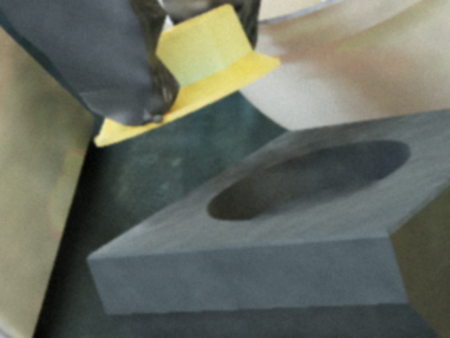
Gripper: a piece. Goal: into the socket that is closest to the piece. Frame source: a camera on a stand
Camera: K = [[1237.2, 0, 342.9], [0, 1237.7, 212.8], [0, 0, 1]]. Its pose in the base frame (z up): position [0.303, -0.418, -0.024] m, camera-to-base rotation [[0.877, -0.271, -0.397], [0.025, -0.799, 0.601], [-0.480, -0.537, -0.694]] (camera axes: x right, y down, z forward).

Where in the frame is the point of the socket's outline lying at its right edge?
(410, 146)
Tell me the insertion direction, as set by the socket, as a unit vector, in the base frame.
[-0.12, -0.56, -0.82]
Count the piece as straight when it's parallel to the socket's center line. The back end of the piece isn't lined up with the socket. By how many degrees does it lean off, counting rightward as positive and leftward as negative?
-7°
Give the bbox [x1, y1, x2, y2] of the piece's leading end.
[96, 62, 280, 146]
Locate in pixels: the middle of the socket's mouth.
(308, 178)
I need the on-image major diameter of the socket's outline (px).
214 px
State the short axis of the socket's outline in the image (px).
53 px
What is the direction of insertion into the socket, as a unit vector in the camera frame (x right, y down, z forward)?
[0.28, 0.92, 0.28]
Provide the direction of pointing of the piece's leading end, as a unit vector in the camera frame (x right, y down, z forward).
[0.40, 0.89, 0.21]
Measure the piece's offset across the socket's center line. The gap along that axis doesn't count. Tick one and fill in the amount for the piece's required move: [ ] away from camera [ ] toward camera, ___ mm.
Toward camera, 7.6 mm
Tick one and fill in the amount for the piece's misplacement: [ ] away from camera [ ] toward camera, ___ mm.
Away from camera, 7.6 mm
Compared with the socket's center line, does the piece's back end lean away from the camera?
yes
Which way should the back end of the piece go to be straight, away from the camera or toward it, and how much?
Toward the camera, 4 degrees.
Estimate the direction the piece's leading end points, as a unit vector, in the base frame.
[0.02, -0.58, -0.82]
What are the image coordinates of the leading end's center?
(189, 103)
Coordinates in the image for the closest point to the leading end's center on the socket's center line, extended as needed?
(279, 83)
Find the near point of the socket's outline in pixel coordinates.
(321, 204)
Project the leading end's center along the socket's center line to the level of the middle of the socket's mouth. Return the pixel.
(219, 195)
